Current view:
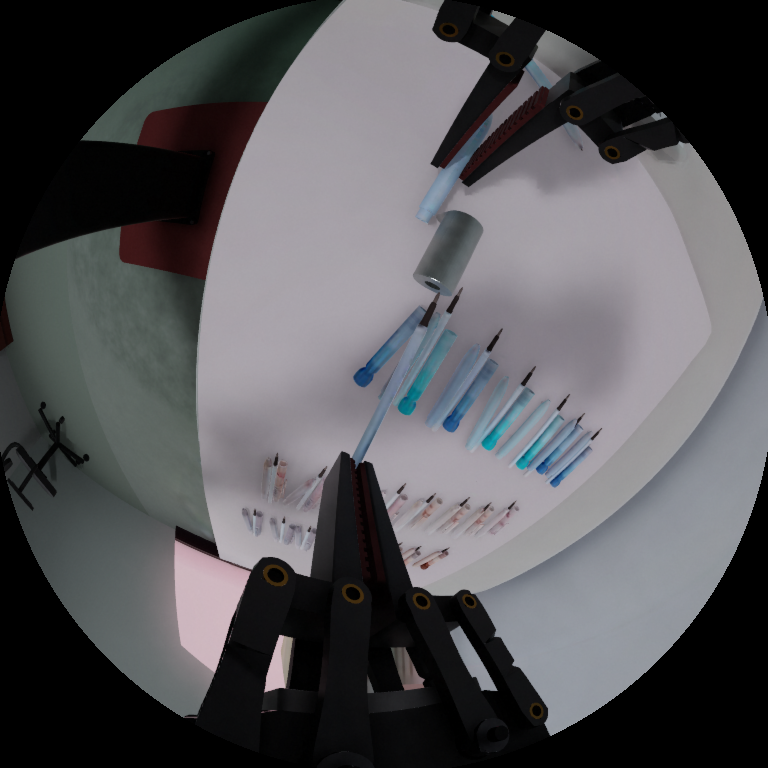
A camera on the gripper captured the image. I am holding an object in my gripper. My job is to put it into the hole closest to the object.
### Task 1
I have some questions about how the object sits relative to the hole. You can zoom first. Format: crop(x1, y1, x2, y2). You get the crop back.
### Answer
crop(410, 250, 510, 350)
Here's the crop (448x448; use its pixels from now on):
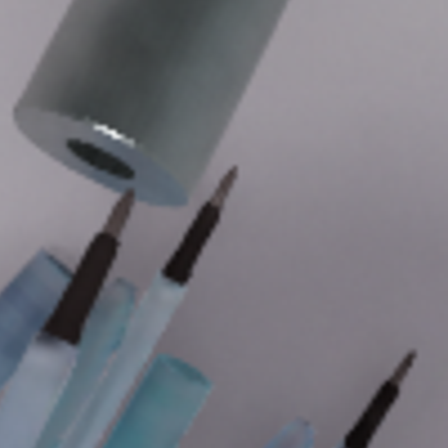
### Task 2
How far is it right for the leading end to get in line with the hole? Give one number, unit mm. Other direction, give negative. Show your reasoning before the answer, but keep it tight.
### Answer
Leading end at [132, 188], hole at [100, 159]
Gap along the axis ≈ 1.7 mm
Pushed straight in, it lands at [138, 176]
Its miss has a component of 42.1 px right
Scale that way ≈ 8.65 px/mm
Offset = 42.1 / 8.65 = 4.9 mm
So: -4.9
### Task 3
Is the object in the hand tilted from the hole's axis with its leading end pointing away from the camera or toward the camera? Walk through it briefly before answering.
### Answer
If it were straight, the object would be seen about 76° from end-on
It's seen about 67° from end-on
Its back end leans 76 - 67 = 9° toward the camera, so its leading end points away from the camera
So: away
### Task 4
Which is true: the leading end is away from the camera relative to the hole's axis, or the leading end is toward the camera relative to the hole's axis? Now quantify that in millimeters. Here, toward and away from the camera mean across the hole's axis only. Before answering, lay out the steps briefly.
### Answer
Leading end at [132, 188], hole at [100, 159]
Gap along the axis ≈ 1.7 mm
Pushed straight in, it lands at [138, 176]
Its miss has a component of 2.5 px toward the camera
Scale that way ≈ 2.18 px/mm
Offset = 2.5 / 2.18 = 1.1 mm
So: toward, 1.1 mm
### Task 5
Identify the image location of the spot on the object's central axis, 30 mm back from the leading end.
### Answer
[22, 414]
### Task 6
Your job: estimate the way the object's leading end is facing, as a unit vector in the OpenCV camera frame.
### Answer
[0.44, -0.90, 0.00]
